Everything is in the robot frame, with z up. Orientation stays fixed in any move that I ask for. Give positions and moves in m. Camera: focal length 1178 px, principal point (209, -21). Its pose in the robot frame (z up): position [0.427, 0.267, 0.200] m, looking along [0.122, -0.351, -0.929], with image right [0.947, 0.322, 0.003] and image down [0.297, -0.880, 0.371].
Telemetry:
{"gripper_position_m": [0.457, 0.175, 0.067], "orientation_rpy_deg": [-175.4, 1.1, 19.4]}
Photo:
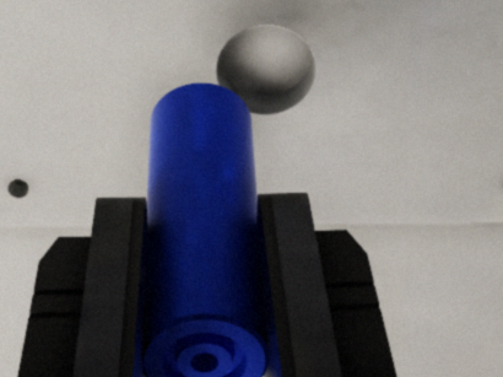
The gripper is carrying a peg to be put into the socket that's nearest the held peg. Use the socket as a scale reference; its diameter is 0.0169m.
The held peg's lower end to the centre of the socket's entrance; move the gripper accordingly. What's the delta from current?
[0.011, 0.004, -0.018]
